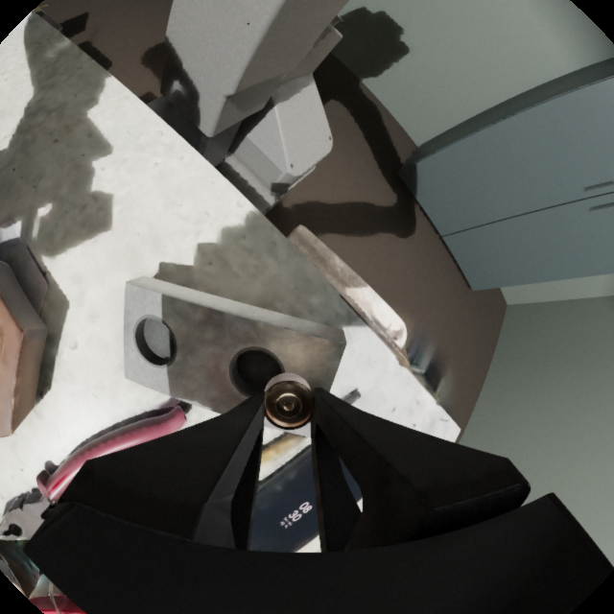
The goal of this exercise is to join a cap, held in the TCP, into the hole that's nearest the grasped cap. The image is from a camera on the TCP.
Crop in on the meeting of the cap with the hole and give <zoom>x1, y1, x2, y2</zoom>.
<zoom>170, 290, 350, 470</zoom>
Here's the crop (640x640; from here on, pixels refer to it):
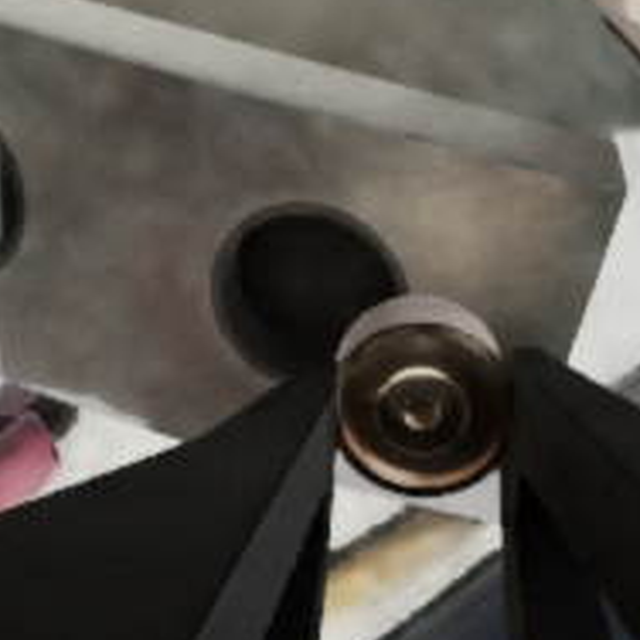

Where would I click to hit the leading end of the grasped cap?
[419, 378]

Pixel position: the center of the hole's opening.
[308, 302]

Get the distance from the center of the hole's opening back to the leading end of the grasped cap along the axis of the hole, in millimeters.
15 mm

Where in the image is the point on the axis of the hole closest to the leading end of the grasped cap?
[282, 367]

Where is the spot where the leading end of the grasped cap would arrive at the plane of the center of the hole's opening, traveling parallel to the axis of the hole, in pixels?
[430, 309]

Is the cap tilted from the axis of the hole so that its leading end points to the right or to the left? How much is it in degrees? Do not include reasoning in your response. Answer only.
left, 2.1 degrees

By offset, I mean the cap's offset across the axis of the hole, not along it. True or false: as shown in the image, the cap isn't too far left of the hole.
True

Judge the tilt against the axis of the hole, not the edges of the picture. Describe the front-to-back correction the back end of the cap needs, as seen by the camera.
Leaning away from the camera

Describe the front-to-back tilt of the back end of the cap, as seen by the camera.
Leaning toward the camera

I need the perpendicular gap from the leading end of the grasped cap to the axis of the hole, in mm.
16 mm
